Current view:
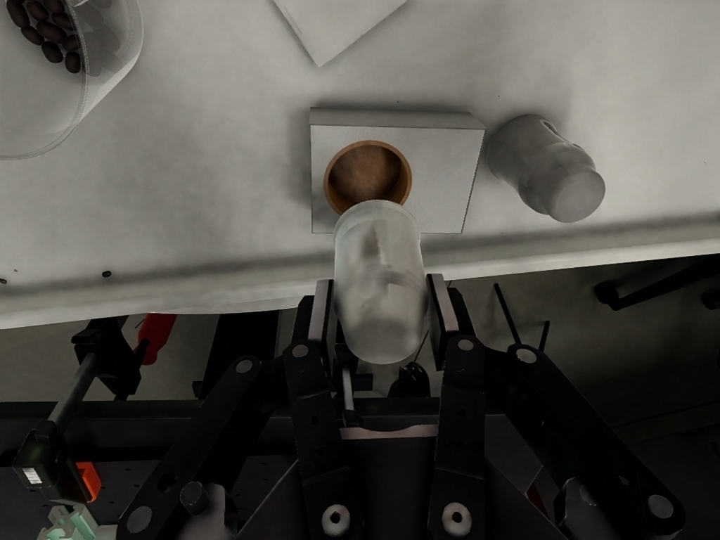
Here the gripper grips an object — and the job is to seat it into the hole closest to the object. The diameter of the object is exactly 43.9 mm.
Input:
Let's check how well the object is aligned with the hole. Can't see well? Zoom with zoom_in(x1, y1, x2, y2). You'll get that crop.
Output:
zoom_in(270, 50, 630, 410)
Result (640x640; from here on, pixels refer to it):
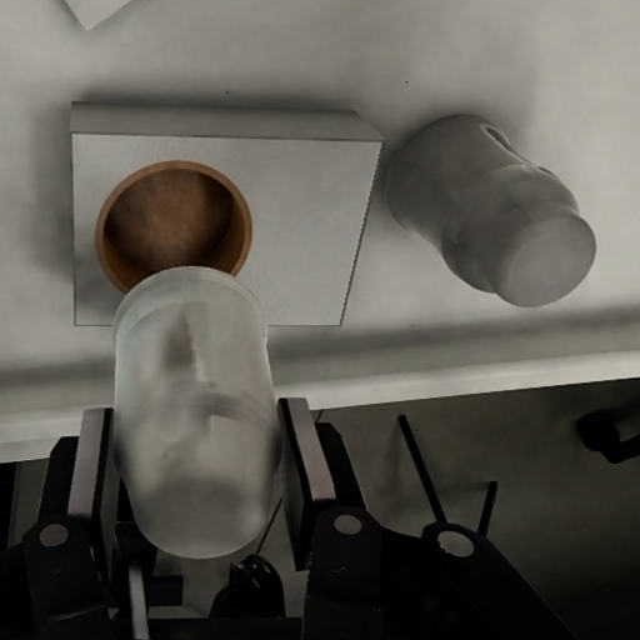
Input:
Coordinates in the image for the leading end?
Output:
(189, 333)
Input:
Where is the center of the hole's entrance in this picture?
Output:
(174, 239)
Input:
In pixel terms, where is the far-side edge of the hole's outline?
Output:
(188, 299)
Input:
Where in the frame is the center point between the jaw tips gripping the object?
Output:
(194, 421)
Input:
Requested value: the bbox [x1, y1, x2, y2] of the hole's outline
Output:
[102, 168, 244, 301]
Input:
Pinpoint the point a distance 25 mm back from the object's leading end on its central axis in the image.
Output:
(193, 386)
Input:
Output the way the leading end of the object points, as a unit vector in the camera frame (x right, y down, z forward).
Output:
[-0.01, -0.62, 0.78]
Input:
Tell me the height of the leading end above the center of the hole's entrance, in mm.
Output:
34
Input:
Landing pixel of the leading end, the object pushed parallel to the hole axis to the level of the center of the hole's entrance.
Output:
(176, 277)
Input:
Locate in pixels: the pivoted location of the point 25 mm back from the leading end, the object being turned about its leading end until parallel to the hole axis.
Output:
(201, 384)
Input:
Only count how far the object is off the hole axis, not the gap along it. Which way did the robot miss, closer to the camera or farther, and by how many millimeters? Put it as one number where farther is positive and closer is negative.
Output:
+13 mm
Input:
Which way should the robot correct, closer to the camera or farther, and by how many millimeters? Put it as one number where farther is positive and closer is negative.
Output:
-13 mm
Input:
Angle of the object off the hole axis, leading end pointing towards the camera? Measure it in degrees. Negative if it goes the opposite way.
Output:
1
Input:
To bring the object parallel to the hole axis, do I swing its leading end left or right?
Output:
Left
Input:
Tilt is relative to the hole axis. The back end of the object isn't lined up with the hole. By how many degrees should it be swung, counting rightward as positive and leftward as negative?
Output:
+5°
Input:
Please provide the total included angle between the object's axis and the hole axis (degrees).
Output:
5
